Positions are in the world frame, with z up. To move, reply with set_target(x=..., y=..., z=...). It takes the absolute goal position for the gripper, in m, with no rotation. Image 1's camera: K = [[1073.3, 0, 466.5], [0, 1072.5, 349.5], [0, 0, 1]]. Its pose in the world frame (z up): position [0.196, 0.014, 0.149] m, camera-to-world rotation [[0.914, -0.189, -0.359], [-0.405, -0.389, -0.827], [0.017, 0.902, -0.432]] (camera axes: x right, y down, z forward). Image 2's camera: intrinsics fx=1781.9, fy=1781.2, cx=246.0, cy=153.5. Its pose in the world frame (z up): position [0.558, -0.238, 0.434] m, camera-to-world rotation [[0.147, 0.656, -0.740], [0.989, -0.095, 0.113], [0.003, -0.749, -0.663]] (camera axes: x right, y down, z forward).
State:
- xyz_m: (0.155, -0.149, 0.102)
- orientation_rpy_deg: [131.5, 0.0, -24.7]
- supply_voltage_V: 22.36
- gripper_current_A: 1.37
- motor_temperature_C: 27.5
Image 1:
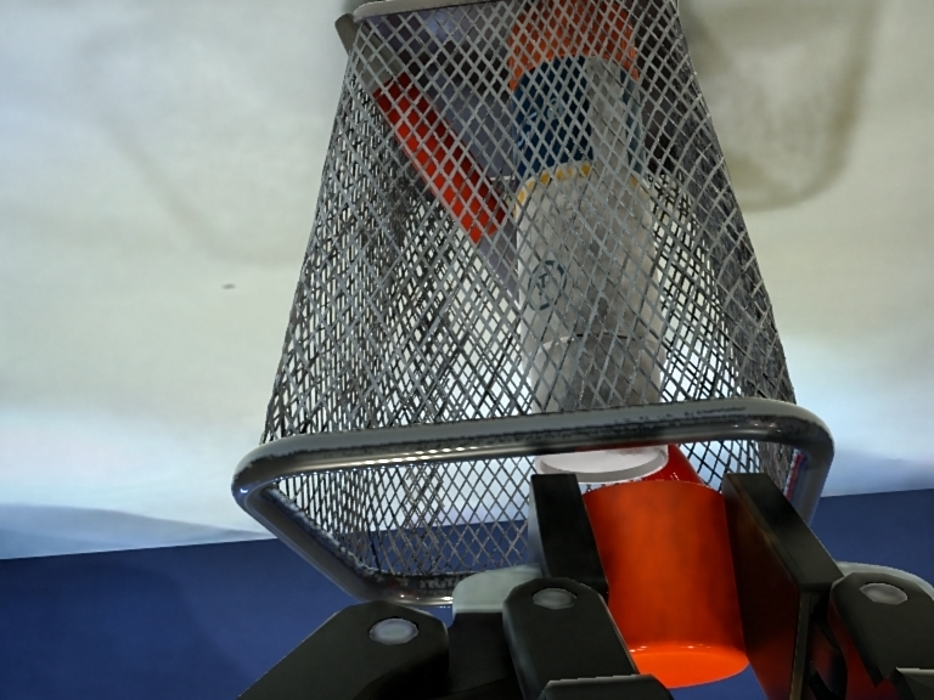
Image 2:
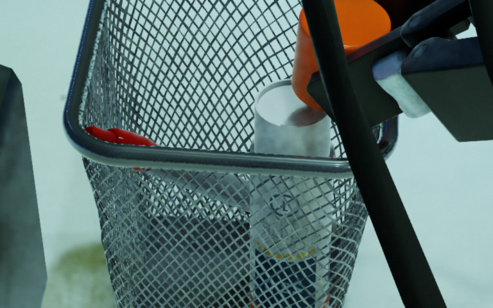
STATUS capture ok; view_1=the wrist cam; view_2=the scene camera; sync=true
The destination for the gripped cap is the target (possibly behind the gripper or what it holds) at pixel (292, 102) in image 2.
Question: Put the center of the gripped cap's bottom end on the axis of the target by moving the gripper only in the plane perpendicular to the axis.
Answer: set_target(x=0.146, y=-0.160, z=0.102)
